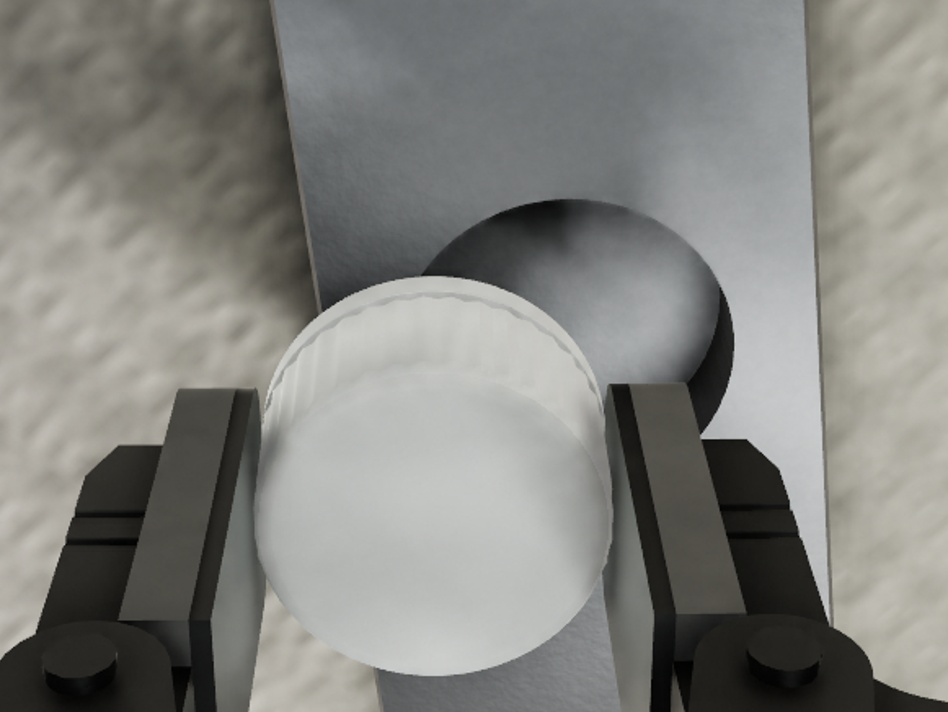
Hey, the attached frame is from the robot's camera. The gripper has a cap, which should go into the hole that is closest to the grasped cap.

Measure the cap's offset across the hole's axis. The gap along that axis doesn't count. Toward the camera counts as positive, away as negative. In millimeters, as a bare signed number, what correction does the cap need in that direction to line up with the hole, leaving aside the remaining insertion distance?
3
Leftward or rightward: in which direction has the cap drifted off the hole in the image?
Leftward
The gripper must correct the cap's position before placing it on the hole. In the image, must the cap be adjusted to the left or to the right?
To the right
